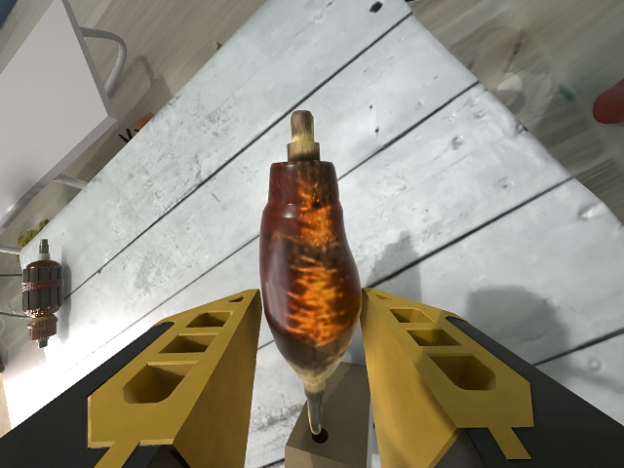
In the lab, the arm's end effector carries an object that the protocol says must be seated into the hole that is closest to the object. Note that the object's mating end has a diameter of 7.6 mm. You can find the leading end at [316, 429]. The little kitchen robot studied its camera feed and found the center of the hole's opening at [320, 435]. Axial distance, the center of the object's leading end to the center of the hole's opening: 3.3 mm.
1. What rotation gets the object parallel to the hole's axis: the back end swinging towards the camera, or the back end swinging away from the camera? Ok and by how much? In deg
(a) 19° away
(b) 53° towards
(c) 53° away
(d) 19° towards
a
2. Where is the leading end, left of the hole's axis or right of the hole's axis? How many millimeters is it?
Left, 2 mm
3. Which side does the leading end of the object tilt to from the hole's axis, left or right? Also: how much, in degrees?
Right, 2°
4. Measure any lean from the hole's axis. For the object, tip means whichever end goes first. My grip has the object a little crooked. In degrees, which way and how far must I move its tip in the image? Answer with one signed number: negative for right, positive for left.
2°
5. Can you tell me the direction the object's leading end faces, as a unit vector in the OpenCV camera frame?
[0.05, 0.96, 0.28]
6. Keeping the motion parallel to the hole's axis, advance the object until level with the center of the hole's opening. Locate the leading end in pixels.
[316, 435]
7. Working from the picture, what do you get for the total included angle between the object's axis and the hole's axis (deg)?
20°
